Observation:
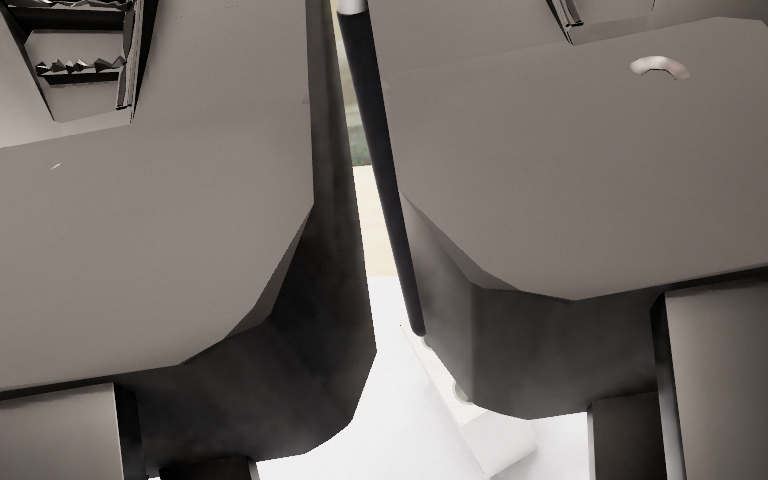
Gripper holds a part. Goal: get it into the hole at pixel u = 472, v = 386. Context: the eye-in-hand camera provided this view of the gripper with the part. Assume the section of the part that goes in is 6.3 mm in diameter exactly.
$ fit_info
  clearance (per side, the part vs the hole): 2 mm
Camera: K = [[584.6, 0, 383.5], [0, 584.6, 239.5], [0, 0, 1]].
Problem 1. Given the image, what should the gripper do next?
Swing the part's top 9 degrees to the left and 3 degrees further from the camera, pivoting on its bottom. Move the part 0.66 cm to the right and 1.48 cm nearer to the camera. Then guide it straight in.
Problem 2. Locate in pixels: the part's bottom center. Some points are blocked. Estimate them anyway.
(422, 333)
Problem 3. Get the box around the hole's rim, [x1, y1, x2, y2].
[454, 370, 489, 402]
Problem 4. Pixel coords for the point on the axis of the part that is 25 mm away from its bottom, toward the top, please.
(411, 278)
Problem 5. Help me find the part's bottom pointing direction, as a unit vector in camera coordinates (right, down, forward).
[0.16, 0.69, 0.70]
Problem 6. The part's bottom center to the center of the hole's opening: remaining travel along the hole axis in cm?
1.36 cm
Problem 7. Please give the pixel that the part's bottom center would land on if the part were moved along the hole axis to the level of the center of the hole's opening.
(434, 357)
